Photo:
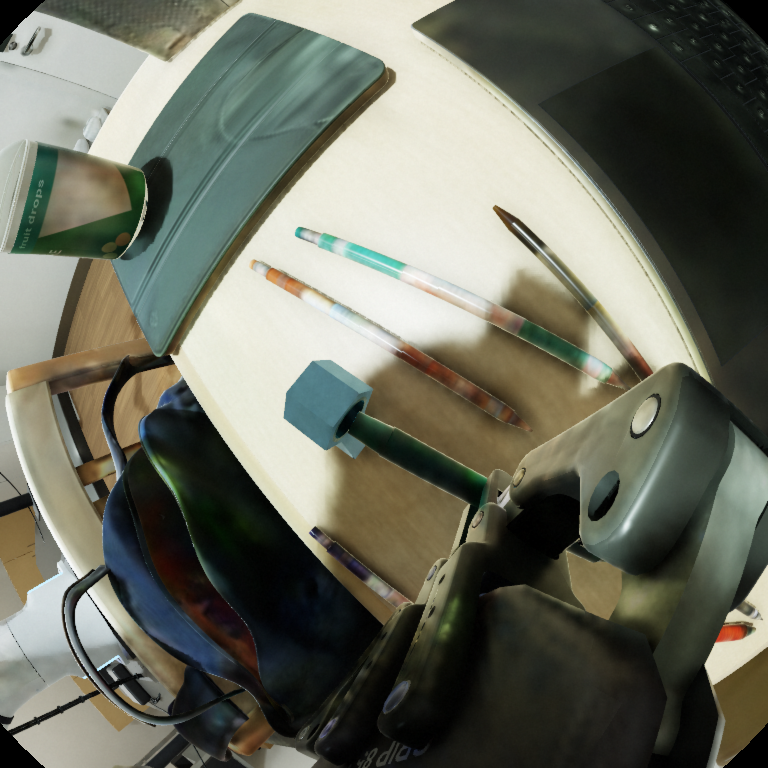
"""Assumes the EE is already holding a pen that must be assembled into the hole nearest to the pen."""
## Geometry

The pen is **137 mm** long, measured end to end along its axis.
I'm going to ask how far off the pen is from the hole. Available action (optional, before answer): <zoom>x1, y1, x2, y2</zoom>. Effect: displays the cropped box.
<zoom>320, 330, 480, 490</zoom>
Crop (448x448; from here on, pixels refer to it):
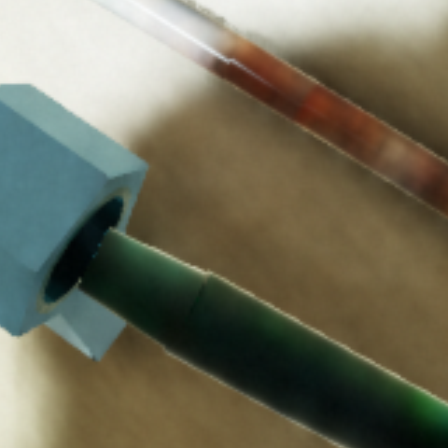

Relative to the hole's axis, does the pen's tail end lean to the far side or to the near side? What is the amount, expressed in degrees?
13° to the far side

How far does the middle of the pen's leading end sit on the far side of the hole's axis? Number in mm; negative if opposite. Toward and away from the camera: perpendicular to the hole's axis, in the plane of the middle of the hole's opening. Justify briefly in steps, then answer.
Leading end at (92, 257), hole at (84, 250)
Gap along the axis ≈ 1.8 mm
Pushed straight in, it lands at (80, 249)
Its miss has a component of 3.8 px to the near side
Scale that way ≈ 1.83 px/mm
Offset = 3.8 / 1.83 = 2.1 mm
=> -2.1

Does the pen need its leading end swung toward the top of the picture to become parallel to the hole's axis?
Yes
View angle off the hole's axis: 77°
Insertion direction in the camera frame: [-0.81, -0.54, 0.21]
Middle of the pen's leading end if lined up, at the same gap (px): (95, 258)
